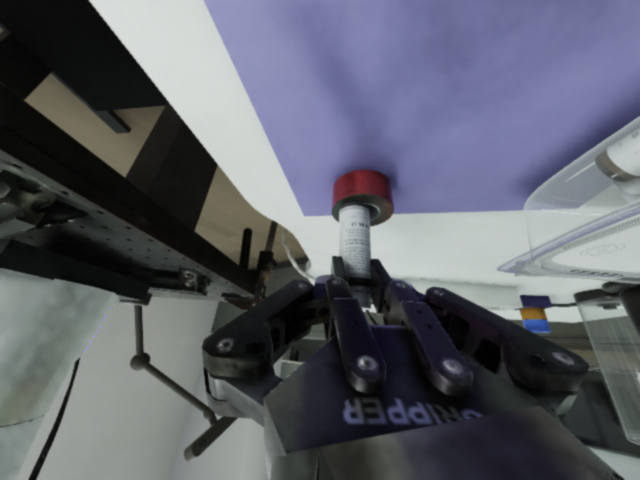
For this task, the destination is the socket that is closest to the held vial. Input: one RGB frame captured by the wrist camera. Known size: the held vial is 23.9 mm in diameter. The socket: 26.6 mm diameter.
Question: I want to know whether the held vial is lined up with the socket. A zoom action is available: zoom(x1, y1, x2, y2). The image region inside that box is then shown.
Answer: zoom(250, 150, 430, 330)
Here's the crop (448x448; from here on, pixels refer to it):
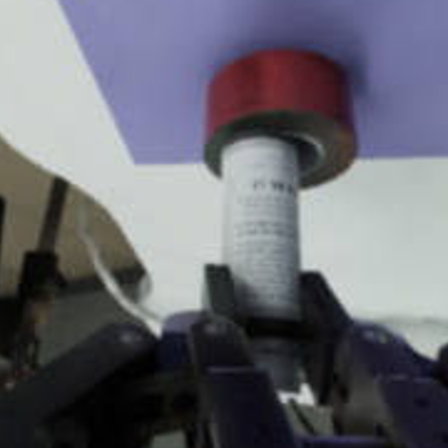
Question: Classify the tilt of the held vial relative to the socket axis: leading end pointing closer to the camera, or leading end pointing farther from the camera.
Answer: closer
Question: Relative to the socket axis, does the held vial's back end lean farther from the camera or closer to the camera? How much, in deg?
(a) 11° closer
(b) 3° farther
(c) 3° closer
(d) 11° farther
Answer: b
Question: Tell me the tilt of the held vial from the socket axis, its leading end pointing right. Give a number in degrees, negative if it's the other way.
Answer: -1
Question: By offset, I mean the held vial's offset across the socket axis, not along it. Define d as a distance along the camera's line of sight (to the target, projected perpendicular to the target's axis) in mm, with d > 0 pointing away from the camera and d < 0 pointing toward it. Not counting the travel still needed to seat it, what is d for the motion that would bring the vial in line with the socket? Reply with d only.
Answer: 9.5
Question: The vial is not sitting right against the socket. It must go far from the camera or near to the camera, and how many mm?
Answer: Far from the camera, by 9.5 mm.
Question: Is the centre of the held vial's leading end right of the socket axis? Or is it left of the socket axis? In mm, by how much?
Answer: 6.6 mm left
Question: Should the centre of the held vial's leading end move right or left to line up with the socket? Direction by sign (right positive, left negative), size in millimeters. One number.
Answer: 6.6
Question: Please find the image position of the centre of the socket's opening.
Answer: (279, 157)
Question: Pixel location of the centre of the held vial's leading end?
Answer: (259, 146)
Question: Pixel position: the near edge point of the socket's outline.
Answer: (279, 134)
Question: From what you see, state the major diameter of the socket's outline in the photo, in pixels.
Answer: 80
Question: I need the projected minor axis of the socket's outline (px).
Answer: 42
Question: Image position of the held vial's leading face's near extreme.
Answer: (258, 127)
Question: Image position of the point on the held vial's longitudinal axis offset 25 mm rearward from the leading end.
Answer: (259, 217)
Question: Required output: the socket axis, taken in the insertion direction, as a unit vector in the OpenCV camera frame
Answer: [0.08, -0.90, 0.42]
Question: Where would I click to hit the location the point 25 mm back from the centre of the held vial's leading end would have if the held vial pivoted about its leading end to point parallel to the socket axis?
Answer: (258, 215)
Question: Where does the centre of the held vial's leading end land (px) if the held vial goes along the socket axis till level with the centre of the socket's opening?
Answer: (259, 141)
